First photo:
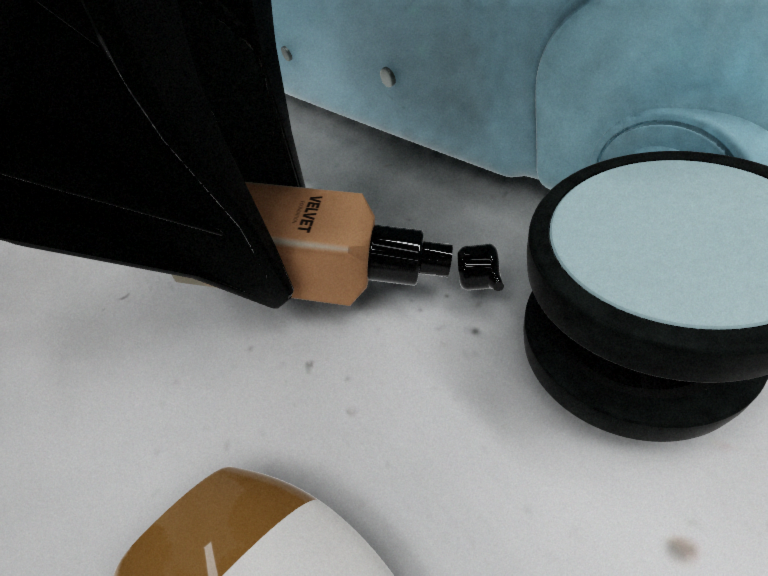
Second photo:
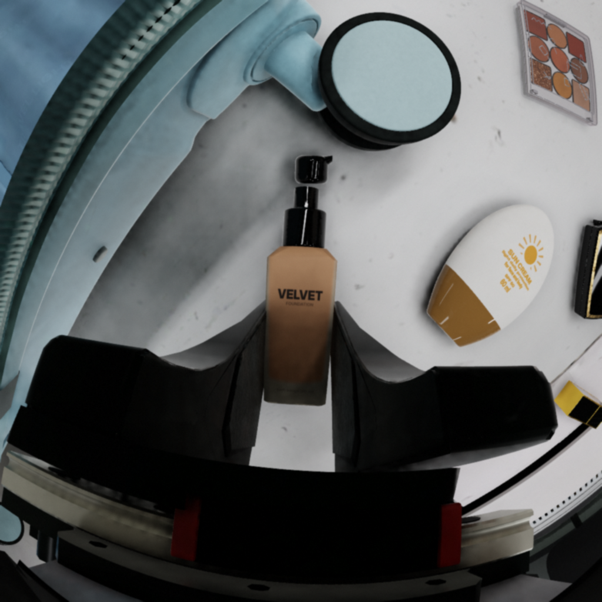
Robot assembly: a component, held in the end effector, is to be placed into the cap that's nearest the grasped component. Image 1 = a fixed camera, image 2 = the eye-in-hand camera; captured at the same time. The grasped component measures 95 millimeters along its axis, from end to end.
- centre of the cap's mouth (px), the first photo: (459, 268)
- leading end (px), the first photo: (449, 260)
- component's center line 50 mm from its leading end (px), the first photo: (304, 243)
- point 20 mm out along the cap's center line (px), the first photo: (401, 273)
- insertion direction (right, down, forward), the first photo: [0.97, -0.08, -0.24]
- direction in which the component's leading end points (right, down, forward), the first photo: [0.99, 0.12, -0.04]
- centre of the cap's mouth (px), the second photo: (311, 183)
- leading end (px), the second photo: (306, 189)
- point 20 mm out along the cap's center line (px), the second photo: (309, 225)
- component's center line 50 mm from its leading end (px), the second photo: (300, 299)
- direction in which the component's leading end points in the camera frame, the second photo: [0.05, -0.99, -0.10]
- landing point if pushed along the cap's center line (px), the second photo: (306, 183)
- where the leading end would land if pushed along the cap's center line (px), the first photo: (458, 259)

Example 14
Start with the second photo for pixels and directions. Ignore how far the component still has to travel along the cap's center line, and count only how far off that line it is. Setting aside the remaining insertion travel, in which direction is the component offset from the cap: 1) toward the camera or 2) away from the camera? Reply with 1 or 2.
1

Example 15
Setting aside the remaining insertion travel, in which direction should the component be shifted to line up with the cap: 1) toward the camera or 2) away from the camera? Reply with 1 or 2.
2

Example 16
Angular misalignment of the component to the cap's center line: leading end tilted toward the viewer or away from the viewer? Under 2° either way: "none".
away

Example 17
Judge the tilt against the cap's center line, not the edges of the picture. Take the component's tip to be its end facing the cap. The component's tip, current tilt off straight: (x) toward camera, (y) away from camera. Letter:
y

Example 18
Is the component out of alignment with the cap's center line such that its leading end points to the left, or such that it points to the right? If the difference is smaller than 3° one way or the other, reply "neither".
neither
